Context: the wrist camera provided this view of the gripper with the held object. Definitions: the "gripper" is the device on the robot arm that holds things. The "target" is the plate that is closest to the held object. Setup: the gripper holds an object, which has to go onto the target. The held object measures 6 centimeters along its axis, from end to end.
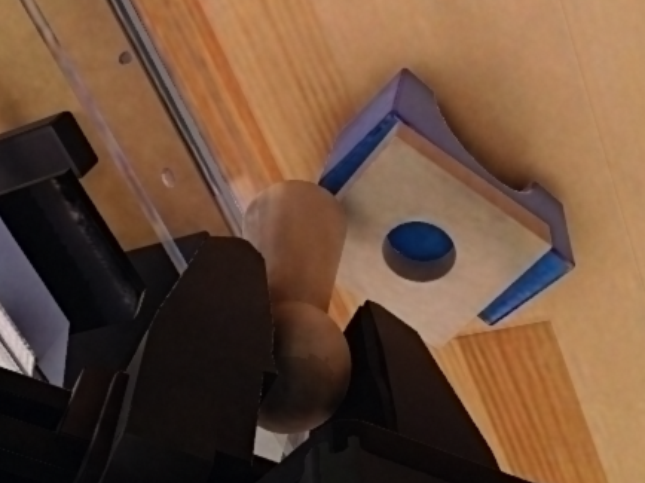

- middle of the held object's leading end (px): [295, 226]
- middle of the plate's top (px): [417, 252]
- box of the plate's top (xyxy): [292, 135, 555, 352]
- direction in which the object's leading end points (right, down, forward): [-0.03, -0.30, 0.95]
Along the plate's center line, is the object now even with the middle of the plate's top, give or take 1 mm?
no
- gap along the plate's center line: 8.0 mm
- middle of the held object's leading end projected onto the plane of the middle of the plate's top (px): [302, 208]
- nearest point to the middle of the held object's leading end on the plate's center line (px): [415, 273]
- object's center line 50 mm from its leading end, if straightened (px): [225, 397]
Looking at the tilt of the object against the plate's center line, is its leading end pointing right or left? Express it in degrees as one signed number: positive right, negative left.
-10
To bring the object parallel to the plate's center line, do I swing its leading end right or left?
right
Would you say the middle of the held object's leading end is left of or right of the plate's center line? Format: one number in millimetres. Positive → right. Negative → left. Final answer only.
-29.2
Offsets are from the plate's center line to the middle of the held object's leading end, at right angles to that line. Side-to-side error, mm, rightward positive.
-29.2 mm
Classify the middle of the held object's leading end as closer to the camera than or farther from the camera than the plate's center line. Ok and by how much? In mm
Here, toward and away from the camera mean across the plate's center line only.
closer, 3.6 mm
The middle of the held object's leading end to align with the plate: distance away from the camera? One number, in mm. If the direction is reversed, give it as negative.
3.6
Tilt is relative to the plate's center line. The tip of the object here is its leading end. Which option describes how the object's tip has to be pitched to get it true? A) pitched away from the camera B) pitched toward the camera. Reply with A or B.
B
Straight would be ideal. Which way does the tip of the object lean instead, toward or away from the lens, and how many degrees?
Away from the lens, 11°
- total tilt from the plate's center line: 15°
